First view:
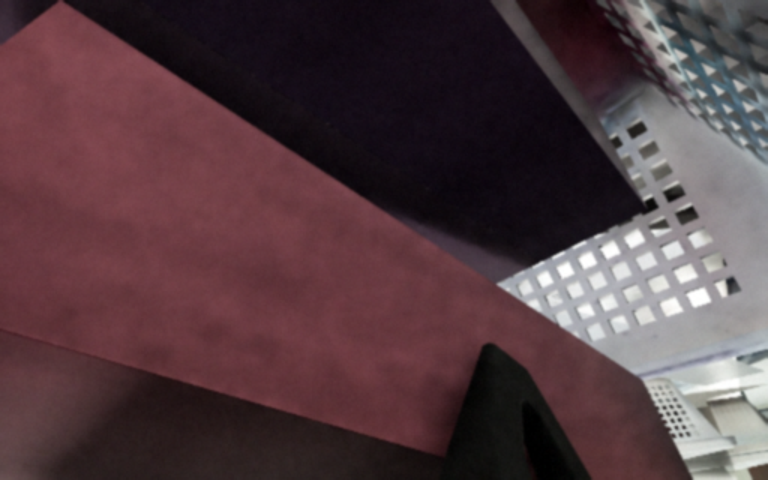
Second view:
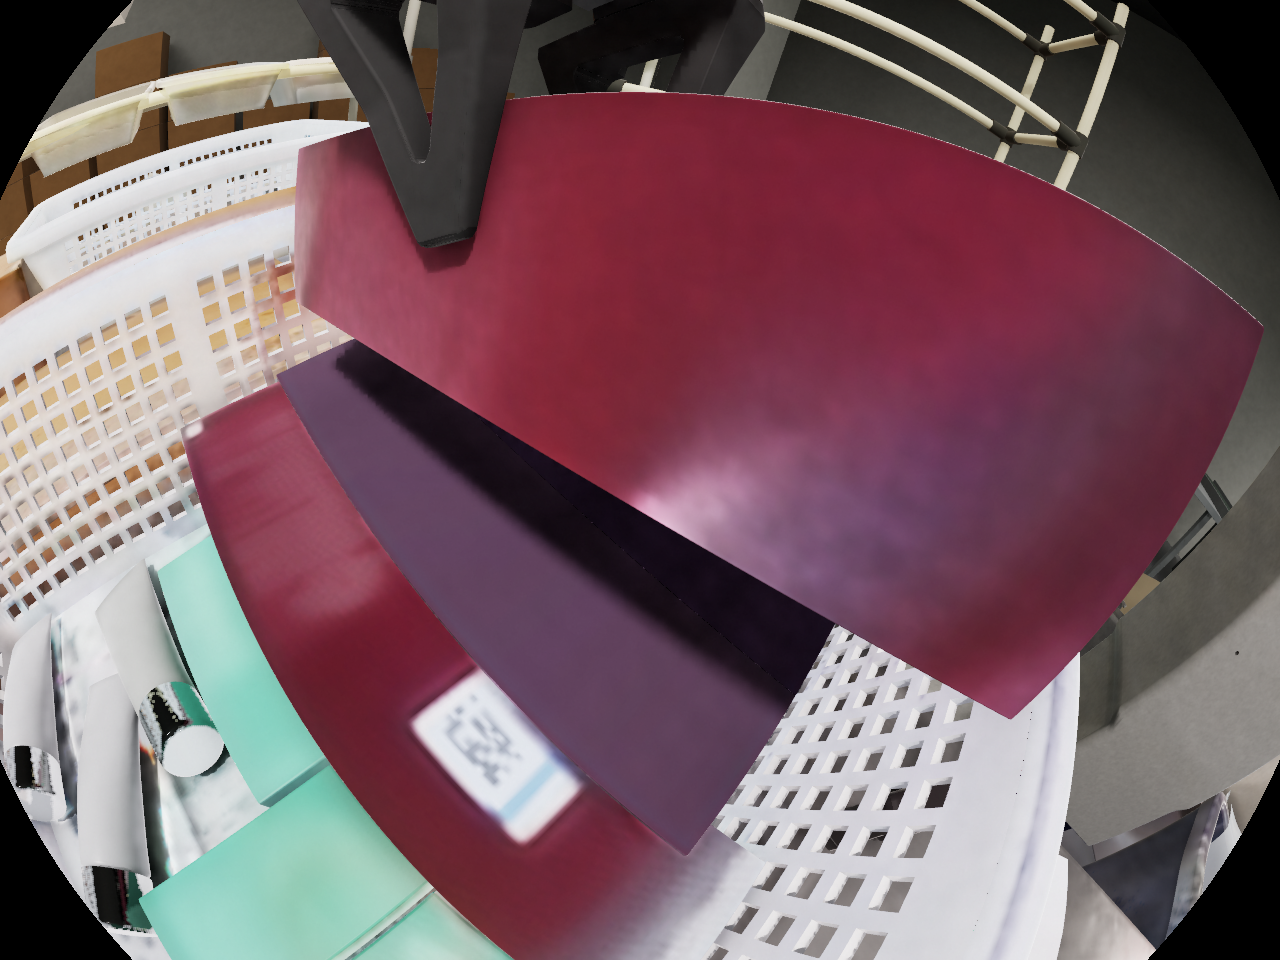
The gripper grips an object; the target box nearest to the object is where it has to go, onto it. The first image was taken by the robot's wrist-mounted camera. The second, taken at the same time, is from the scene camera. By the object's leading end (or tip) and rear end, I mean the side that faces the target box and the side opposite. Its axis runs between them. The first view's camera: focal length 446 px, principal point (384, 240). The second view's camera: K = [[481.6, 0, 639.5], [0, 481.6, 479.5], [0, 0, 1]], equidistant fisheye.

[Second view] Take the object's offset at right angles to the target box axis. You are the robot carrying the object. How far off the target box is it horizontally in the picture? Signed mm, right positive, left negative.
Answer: +19.4 mm
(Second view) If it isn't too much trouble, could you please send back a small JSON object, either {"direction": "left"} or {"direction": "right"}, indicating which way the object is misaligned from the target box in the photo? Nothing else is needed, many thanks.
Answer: {"direction": "right"}
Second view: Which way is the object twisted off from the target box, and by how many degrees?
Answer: Counterclockwise, 2.2°
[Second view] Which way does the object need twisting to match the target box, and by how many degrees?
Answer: Clockwise, 2.2°
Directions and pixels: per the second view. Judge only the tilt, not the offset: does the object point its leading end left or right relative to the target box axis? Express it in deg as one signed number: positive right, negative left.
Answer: +1.1
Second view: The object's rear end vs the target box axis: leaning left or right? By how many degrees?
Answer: 1.1° left
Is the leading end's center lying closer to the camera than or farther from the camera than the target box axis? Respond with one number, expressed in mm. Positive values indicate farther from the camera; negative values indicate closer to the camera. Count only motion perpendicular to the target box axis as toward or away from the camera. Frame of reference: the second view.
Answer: +0.2
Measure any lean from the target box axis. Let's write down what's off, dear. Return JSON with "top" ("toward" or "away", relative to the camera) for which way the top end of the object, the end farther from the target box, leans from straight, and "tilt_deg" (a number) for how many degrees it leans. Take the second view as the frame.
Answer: {"top": "away", "tilt_deg": 11.6}
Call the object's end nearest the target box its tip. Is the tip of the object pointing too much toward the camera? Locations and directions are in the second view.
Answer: Yes
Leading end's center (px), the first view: (417, 317)
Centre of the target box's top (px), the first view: (346, 206)
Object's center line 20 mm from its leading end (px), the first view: (425, 376)
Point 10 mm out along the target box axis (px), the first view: (348, 228)
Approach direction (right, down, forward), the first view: [-0.11, -0.83, 0.54]
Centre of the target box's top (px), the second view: (460, 499)
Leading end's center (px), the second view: (543, 366)
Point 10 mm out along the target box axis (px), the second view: (460, 475)
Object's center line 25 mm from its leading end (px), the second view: (556, 261)
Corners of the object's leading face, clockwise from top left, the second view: (291, 299), (416, 277), (1000, 533), (1008, 720)
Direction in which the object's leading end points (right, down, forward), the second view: [-0.19, 0.82, 0.54]
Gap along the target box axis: 47.8 mm
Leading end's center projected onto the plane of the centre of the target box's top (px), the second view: (525, 501)
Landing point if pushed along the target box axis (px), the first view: (397, 199)
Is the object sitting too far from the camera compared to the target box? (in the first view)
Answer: No
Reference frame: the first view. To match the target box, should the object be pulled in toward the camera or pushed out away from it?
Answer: Pushed out
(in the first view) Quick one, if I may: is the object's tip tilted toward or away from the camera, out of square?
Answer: Away
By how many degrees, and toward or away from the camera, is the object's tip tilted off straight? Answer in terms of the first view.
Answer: 11.6 degrees, away from the camera.
